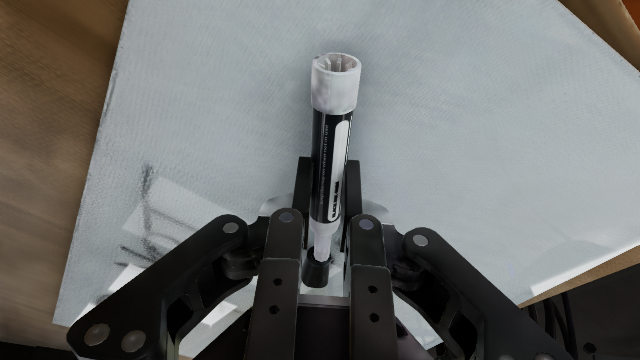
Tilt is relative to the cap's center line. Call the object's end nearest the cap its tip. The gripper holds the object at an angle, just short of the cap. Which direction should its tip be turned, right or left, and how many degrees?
Left, 5.8 degrees

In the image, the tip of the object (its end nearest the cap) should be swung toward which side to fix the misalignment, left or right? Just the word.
left

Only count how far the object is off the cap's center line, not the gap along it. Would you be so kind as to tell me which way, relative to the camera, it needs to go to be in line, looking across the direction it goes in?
Away from the camera

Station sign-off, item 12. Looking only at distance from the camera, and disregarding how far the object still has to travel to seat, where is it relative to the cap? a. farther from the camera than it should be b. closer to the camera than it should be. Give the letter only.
b
